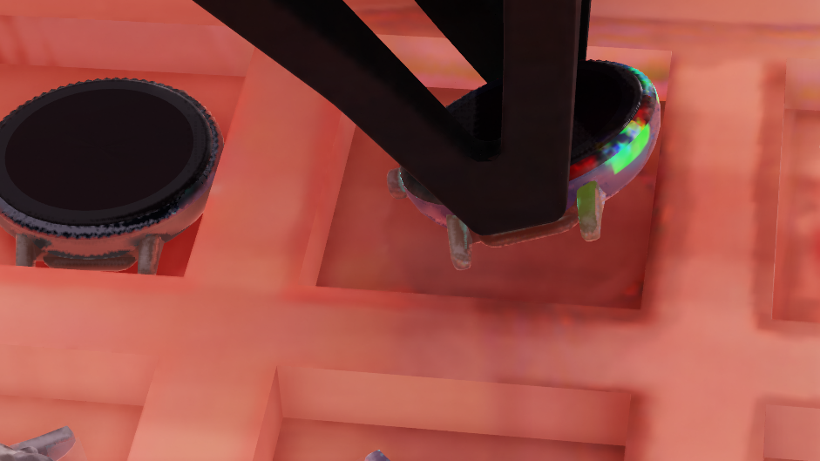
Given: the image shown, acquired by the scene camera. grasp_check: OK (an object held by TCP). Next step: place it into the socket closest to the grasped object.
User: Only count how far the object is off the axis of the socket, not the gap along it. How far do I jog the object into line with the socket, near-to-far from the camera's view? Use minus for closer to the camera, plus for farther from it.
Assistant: +18.7 mm
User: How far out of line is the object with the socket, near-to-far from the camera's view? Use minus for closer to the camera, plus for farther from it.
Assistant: -18.7 mm
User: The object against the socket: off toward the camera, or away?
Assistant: toward the camera
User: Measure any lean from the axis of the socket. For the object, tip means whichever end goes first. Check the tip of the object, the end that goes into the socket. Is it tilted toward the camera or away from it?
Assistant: Toward the camera
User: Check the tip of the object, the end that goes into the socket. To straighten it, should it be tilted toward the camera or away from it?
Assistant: Away from it
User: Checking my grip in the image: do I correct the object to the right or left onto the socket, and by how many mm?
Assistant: Left, 8.5 mm
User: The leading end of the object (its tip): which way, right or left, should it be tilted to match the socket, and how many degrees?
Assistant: Left, 17°
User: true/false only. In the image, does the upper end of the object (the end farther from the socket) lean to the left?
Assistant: true
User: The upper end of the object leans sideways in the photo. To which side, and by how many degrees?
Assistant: Left, 17°
